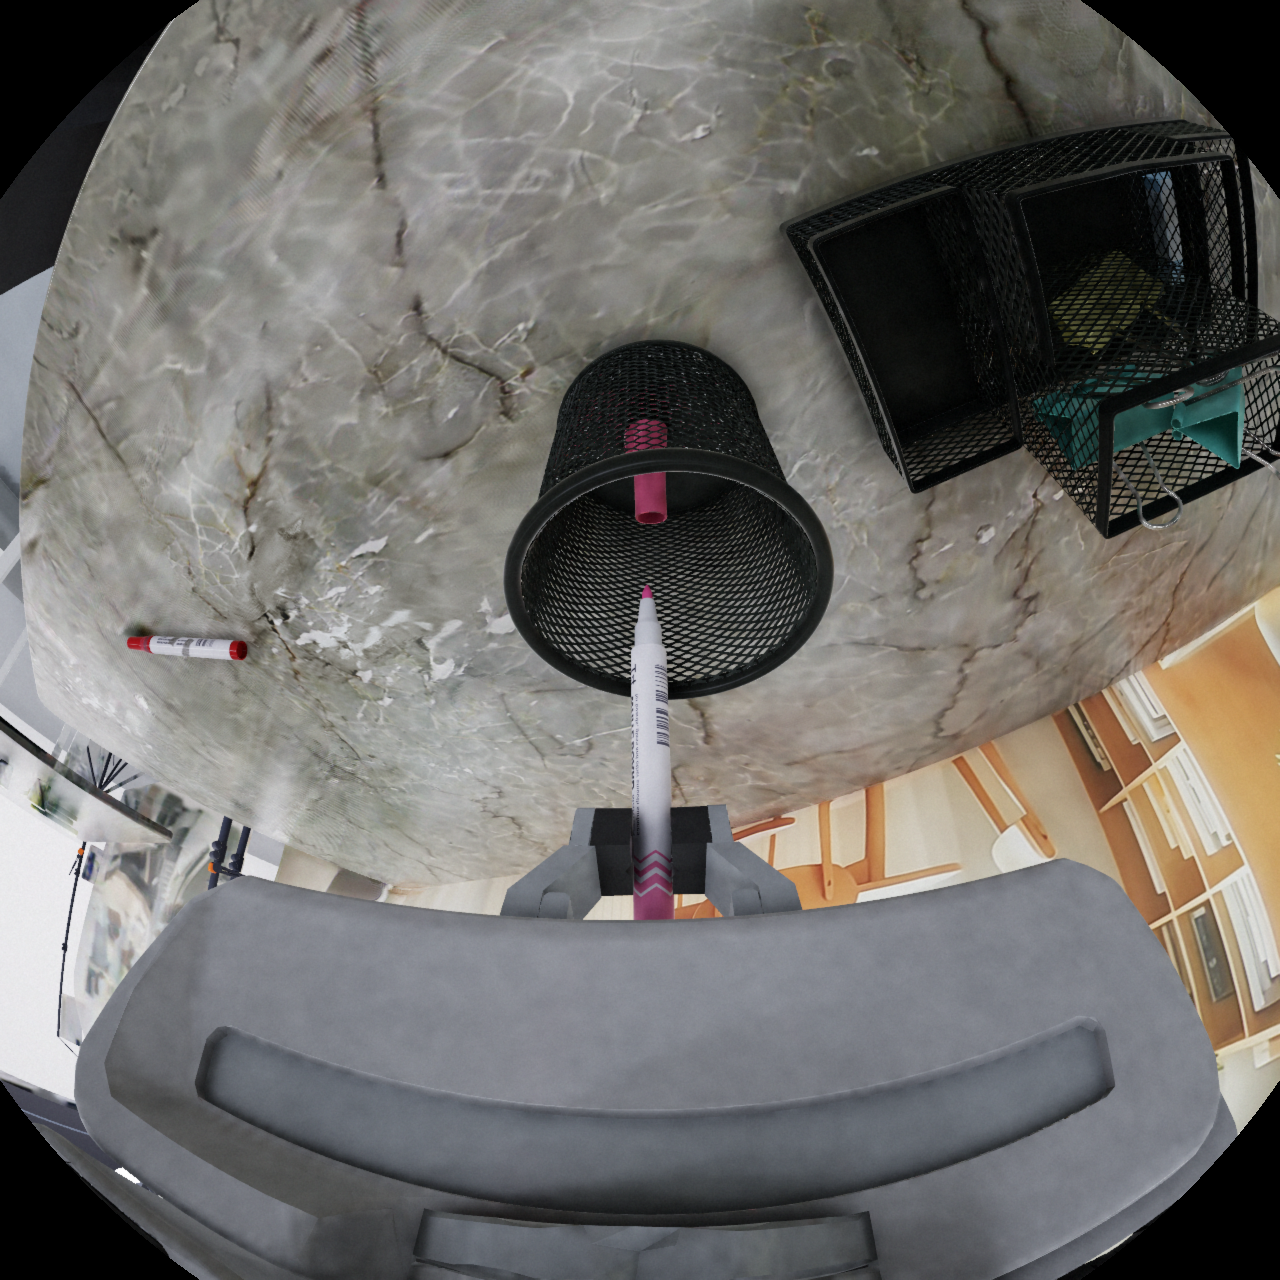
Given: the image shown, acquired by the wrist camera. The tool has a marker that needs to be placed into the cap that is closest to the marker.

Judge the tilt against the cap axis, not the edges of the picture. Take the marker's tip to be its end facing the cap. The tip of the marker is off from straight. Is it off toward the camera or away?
away
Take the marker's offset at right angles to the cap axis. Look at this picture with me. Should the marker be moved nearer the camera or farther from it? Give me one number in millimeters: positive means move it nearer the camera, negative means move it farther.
+2.1 mm
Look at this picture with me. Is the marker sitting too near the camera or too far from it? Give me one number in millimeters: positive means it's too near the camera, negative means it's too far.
-2.1 mm
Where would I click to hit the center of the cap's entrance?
[651, 517]
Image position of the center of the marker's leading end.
[646, 585]
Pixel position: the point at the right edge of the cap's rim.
[665, 517]
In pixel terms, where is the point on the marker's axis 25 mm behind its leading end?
[648, 653]
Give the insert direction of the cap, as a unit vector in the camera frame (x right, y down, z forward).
[-0.03, -0.98, 0.19]
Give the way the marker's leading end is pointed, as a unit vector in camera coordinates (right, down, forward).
[-0.01, -0.88, 0.47]
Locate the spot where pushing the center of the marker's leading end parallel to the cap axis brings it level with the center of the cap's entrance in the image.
[644, 520]
